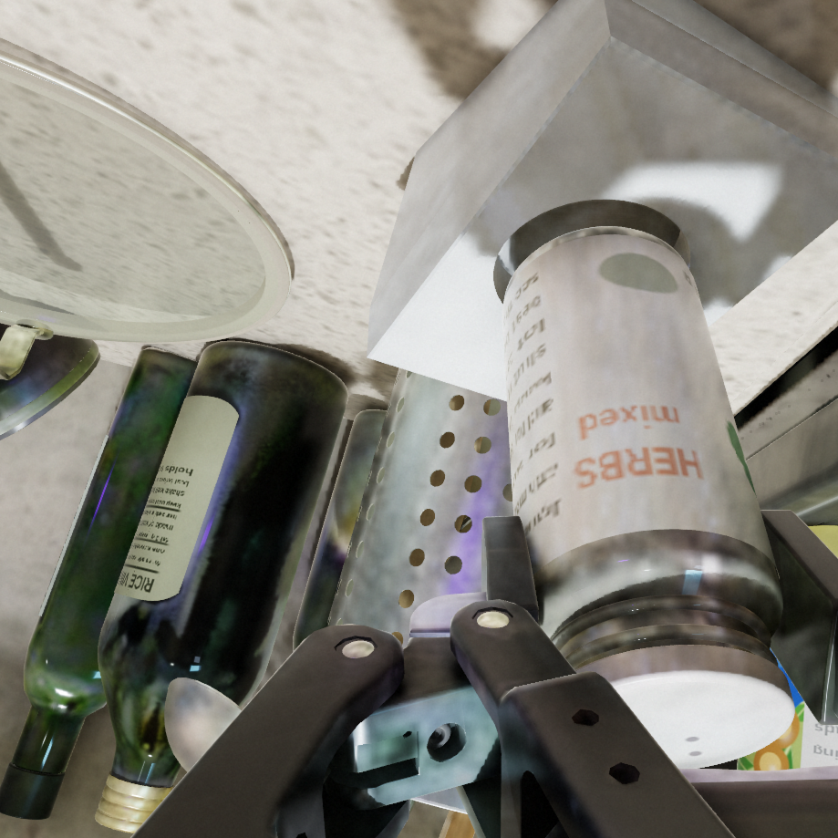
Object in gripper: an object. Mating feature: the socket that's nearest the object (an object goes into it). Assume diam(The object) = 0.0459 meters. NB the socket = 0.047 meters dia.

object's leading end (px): (596, 295)
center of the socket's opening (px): (591, 273)
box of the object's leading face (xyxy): [506, 222, 687, 358]
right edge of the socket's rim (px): (690, 258)
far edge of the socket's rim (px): (598, 333)
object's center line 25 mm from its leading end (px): (608, 370)
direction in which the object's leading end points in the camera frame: [-0.02, -0.74, 0.67]
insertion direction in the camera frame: [-0.02, -0.82, 0.58]
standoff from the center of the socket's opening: 4 mm
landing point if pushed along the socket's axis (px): (594, 283)
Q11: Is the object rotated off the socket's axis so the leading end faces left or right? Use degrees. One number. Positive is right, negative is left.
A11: -1
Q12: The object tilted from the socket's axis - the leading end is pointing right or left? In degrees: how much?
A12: 1 deg left
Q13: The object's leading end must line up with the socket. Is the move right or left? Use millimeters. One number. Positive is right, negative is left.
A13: -1
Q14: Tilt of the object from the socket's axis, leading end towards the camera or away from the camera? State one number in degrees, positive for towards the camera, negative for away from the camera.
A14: -7
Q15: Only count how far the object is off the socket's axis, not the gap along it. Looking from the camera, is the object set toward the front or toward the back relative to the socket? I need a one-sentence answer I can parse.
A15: It is set toward the back.
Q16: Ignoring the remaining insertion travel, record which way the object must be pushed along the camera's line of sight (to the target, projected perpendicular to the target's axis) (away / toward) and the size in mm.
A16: Toward, 4 mm
